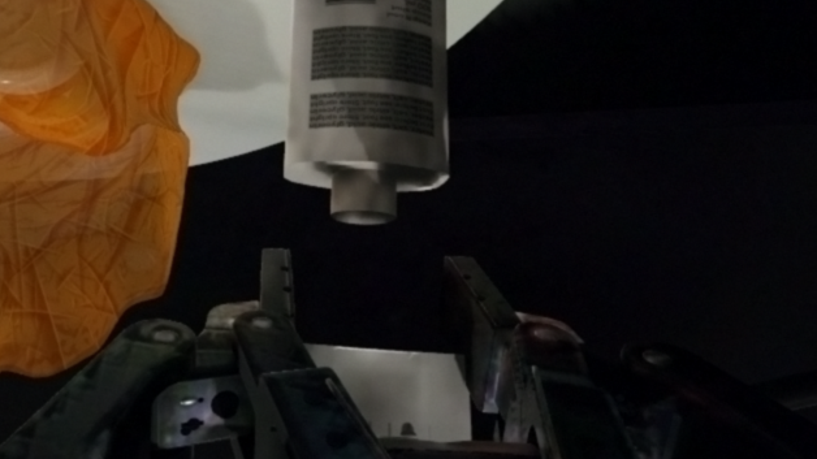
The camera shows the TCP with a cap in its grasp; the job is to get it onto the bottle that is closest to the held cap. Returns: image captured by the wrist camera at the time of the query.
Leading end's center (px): [369, 347]
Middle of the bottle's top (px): [363, 217]
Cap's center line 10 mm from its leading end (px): [368, 390]
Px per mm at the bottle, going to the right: 3.7
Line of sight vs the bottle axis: 78°
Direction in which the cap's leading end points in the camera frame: [0.07, -0.96, 0.27]
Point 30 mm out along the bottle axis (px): [361, 328]
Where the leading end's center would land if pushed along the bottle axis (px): [371, 210]
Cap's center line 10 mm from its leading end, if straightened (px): [369, 390]
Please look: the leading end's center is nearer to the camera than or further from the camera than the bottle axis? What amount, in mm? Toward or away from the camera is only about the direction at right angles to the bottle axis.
9.4 mm nearer
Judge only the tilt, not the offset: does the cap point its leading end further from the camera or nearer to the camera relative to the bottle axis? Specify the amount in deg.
0°
